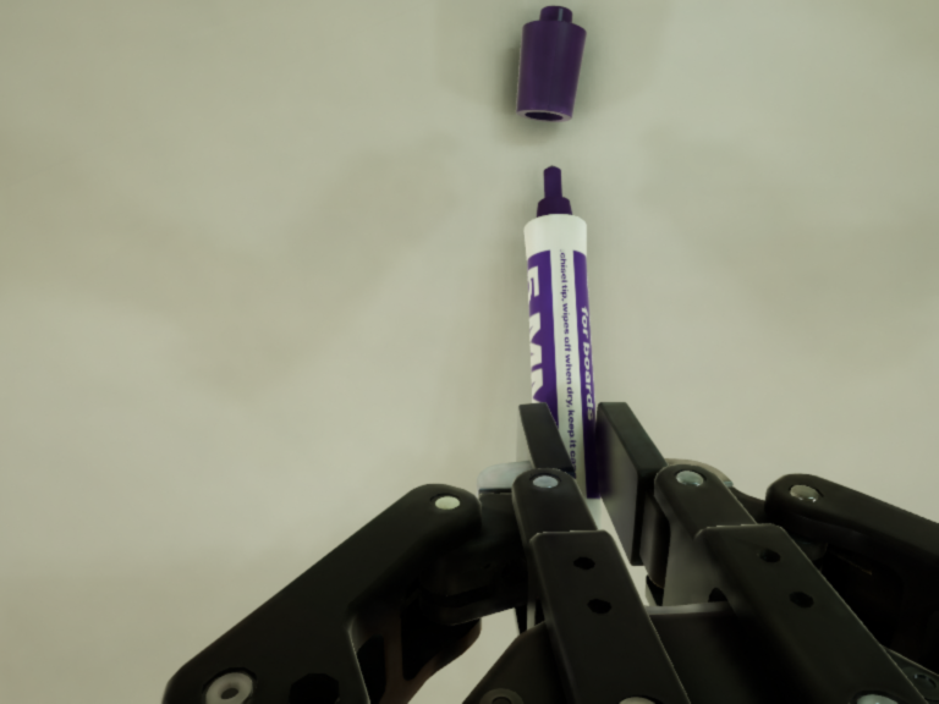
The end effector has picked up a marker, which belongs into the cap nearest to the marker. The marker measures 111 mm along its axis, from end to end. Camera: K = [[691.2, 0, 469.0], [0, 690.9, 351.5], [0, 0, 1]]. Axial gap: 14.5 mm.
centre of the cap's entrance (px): (543, 116)
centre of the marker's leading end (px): (551, 165)
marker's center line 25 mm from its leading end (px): (555, 246)
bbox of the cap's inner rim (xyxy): [524, 111, 563, 120]
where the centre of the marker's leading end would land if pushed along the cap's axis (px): (558, 112)
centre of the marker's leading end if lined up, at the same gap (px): (537, 167)
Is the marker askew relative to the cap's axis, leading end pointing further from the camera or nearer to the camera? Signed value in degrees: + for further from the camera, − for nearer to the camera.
+22.3
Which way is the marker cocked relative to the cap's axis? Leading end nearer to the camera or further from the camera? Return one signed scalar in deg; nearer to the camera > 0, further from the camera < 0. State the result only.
-22.3
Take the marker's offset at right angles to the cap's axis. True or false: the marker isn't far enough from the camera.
True
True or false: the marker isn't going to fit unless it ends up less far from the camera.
False
